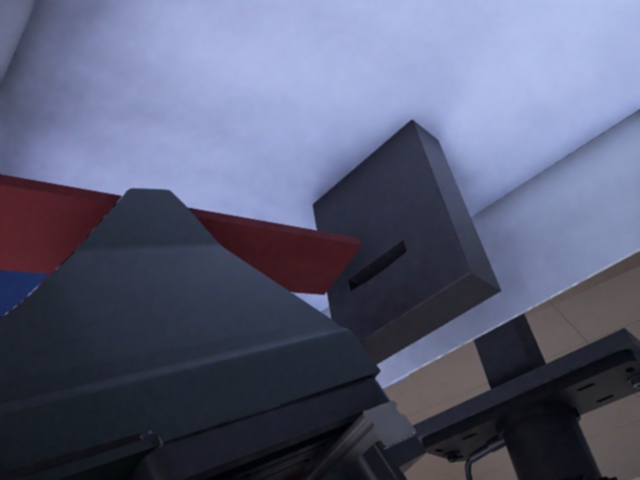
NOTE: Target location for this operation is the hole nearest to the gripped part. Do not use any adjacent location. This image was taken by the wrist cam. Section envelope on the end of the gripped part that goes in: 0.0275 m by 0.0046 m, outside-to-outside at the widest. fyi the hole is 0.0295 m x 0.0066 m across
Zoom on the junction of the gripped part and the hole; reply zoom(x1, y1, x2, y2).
zoom(200, 170, 440, 410)
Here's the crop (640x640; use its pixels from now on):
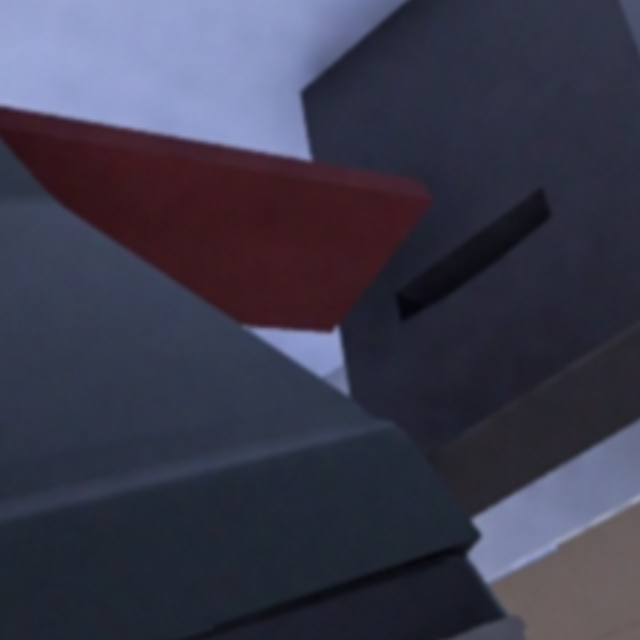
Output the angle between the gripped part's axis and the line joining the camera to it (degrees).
49
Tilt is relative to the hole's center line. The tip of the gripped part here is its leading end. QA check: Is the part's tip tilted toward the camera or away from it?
The tip is tilted 5° away from the camera.
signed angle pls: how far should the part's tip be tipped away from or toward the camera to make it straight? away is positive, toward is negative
-5°
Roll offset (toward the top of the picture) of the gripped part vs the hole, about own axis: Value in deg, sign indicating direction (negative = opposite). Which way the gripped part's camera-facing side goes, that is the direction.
10
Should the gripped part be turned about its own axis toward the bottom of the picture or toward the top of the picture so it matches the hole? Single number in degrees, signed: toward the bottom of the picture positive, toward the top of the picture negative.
10
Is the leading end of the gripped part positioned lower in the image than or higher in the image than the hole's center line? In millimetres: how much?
6.2 mm lower
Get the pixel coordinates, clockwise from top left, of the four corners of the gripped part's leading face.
[421, 180], [434, 200], [332, 334], [321, 313]
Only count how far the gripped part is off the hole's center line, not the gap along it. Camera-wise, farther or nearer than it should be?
Farther
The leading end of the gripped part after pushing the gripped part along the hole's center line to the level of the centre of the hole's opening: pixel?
[437, 289]
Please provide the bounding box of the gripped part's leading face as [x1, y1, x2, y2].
[321, 180, 434, 334]
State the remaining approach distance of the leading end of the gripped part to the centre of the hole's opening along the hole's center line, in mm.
12.8 mm
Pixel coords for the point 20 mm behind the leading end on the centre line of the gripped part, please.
[262, 246]
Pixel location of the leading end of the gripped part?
[375, 259]
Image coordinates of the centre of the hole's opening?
[470, 258]
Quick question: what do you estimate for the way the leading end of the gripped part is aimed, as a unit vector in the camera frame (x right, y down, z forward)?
[0.77, 0.12, 0.62]
